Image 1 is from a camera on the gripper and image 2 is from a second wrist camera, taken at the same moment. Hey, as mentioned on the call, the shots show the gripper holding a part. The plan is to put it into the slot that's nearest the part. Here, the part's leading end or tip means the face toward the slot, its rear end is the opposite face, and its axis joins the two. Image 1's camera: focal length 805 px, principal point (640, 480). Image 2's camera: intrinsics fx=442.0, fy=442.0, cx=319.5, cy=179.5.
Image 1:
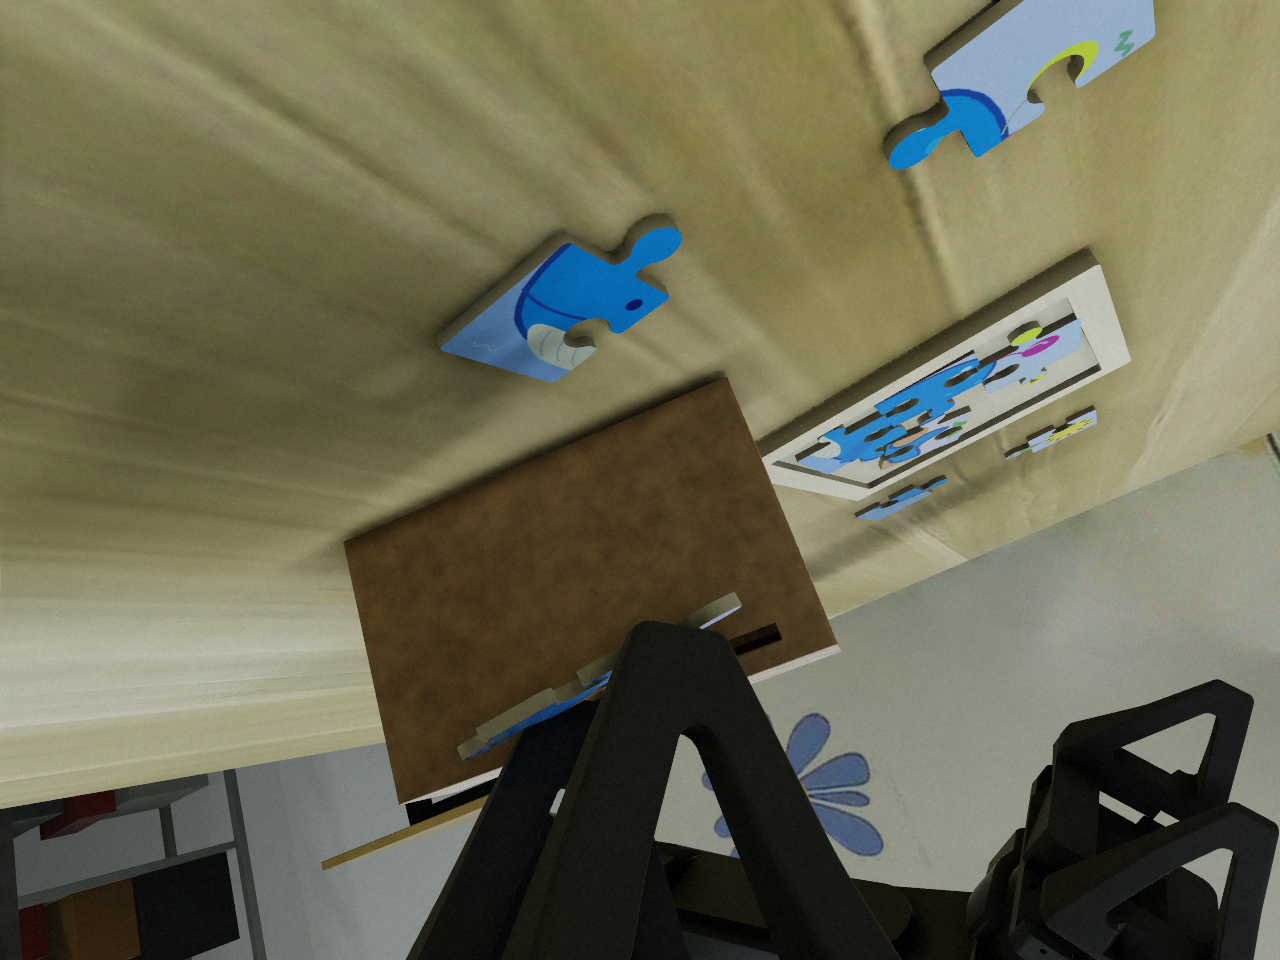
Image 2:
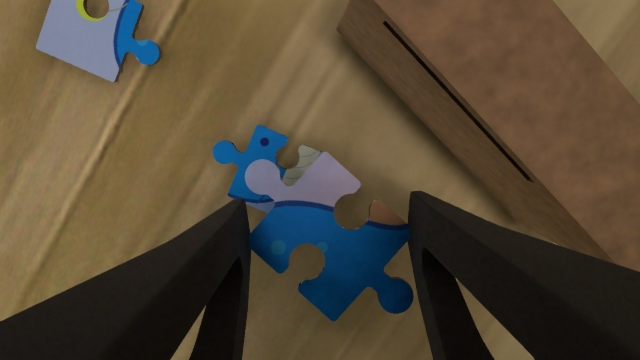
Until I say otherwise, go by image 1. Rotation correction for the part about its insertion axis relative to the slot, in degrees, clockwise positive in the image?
+8
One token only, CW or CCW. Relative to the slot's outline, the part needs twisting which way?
CW
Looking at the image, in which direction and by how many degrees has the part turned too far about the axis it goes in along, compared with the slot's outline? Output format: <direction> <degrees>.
counterclockwise 8
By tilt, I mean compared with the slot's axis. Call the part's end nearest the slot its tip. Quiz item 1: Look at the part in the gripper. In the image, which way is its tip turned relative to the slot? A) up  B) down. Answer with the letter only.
A
